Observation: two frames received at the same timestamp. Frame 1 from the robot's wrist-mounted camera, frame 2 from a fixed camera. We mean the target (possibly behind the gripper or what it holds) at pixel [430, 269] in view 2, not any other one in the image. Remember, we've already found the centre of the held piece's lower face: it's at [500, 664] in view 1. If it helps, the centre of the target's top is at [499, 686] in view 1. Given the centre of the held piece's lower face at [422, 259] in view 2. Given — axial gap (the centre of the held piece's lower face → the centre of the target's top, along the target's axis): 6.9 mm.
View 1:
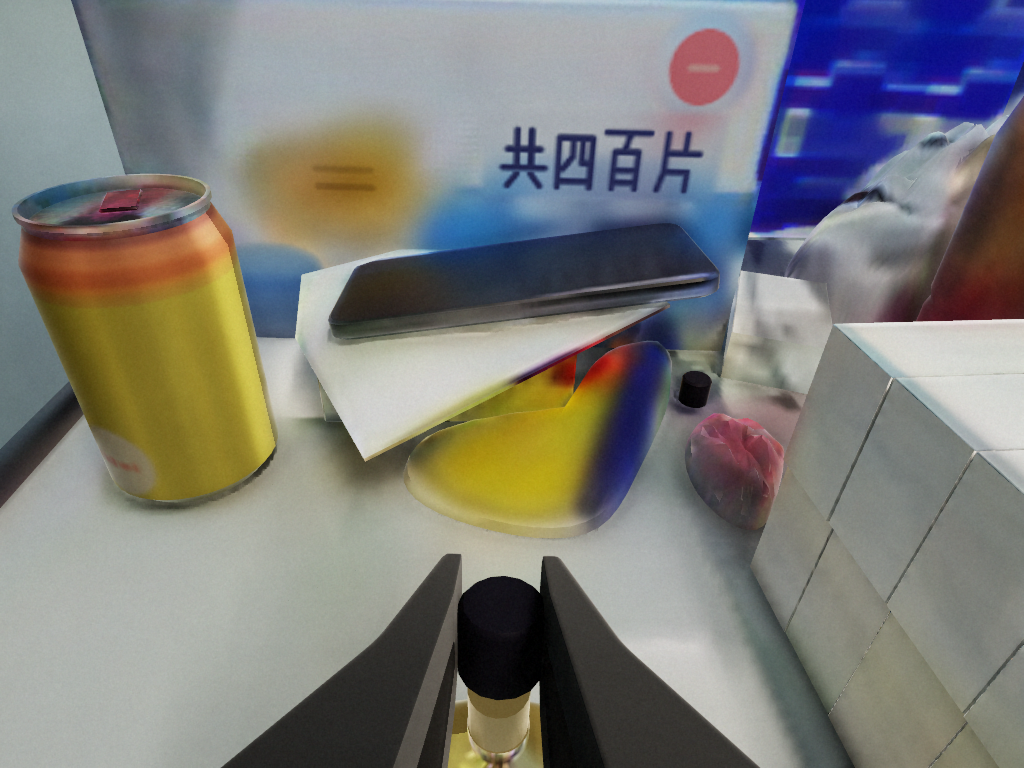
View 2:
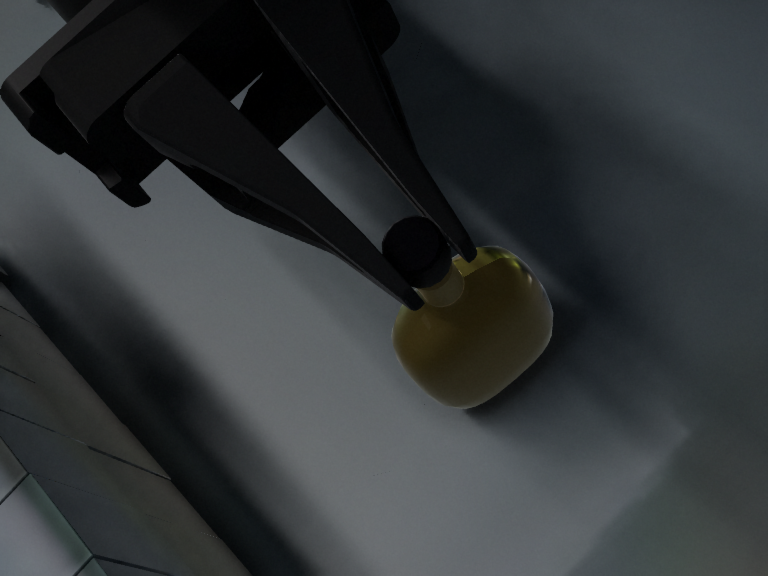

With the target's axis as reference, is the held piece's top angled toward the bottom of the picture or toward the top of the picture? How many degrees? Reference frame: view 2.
down, 8 deg

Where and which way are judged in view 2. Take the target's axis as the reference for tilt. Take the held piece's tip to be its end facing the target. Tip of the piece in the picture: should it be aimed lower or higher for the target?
lower
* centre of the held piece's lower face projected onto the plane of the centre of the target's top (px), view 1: [499, 687]
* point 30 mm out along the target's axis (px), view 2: [394, 221]

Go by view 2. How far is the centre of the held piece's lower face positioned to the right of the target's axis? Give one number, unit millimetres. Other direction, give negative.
-0.2
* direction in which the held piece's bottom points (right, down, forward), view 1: [-0.03, 0.91, 0.40]
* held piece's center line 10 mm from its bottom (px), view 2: [414, 248]

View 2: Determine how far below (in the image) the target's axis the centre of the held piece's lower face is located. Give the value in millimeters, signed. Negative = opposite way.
0.0
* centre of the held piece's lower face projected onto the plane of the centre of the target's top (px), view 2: [430, 269]
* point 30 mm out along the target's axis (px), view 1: [501, 576]
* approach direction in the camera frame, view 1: [-0.02, 0.83, 0.55]
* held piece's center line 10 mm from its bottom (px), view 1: [501, 621]
